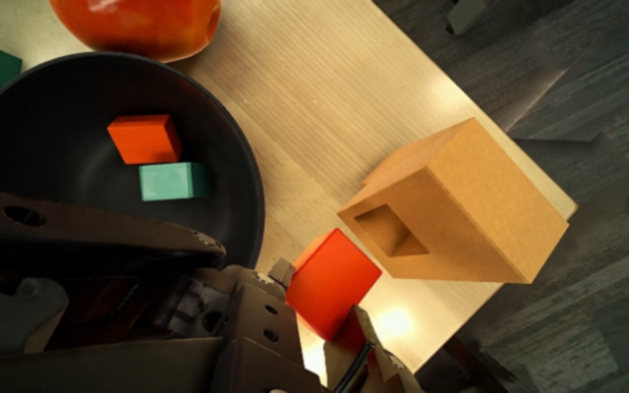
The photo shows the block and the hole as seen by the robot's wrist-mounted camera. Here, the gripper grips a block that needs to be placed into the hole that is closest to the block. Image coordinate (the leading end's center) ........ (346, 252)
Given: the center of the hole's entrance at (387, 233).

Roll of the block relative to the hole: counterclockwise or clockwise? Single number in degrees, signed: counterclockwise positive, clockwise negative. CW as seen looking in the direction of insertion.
2
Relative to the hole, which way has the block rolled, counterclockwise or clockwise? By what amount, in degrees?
Counterclockwise, 2°
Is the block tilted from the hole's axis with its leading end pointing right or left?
Left
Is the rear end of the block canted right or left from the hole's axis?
Right
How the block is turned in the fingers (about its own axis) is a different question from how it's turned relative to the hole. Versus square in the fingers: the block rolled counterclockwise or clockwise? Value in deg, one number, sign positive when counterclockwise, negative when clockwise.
-3
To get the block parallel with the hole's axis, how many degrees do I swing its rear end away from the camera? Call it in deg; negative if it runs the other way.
-1
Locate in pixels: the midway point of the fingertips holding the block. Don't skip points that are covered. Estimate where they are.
(311, 301)
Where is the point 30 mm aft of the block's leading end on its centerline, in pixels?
(304, 302)
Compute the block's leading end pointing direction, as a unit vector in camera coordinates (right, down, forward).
[0.66, -0.67, 0.35]
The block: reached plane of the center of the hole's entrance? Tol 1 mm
No
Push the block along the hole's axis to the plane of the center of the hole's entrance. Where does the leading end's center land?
(376, 222)
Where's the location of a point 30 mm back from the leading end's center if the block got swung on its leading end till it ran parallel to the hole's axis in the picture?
(300, 299)
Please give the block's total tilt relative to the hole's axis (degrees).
4°
